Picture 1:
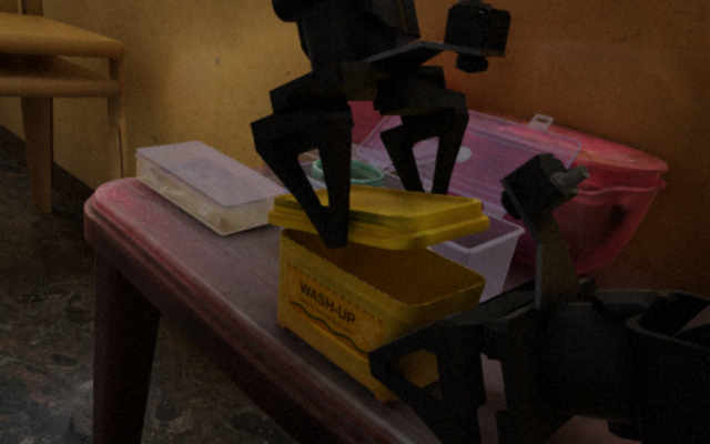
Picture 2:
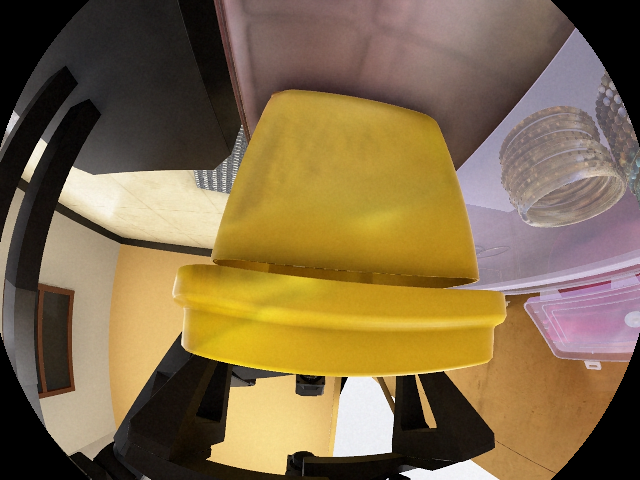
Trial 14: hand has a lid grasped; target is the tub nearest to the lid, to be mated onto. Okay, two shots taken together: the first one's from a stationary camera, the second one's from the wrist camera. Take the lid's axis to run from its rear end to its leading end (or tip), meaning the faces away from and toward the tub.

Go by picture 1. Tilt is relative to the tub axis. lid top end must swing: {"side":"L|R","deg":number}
{"side":"R","deg":11}
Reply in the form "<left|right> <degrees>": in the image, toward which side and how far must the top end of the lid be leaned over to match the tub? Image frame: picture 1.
right 11
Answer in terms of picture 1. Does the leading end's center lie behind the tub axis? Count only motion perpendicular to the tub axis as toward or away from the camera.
Yes
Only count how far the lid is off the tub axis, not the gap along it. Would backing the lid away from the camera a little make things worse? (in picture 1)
Yes
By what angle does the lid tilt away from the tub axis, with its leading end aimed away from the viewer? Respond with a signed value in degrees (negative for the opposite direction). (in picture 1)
-7
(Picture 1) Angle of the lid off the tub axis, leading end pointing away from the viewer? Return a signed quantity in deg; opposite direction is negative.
-7
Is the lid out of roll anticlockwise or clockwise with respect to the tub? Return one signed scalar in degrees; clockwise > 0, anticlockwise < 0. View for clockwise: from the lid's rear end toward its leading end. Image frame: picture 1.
1
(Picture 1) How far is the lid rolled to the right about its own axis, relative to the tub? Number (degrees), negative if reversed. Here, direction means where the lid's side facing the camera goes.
-1
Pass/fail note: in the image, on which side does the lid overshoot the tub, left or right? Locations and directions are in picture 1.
Left
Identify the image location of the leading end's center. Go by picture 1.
x=373, y=224
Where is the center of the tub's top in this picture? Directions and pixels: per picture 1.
x=379, y=254
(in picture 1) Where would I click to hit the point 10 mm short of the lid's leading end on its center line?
x=373, y=209
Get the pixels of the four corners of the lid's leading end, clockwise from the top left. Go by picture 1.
x=257, y=222, x=352, y=205, x=500, y=227, x=405, y=254
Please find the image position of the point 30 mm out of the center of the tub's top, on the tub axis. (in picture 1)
x=387, y=212
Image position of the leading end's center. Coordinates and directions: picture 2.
x=325, y=328
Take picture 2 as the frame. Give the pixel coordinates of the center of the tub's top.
x=330, y=290
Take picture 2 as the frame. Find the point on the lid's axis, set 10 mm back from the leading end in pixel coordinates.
x=324, y=349
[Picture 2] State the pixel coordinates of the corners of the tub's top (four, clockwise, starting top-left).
x=191, y=251, x=496, y=276, x=371, y=298, x=264, y=290
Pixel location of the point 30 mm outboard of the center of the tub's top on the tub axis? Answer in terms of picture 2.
x=326, y=349
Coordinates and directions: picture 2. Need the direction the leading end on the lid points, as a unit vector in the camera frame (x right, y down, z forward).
[0.08, -0.86, 0.50]
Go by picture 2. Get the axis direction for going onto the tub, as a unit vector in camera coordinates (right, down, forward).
[0.07, -0.95, 0.29]
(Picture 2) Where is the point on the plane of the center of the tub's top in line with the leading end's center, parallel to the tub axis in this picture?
x=328, y=288
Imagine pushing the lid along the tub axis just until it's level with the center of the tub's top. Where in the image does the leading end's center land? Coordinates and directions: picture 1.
x=368, y=250
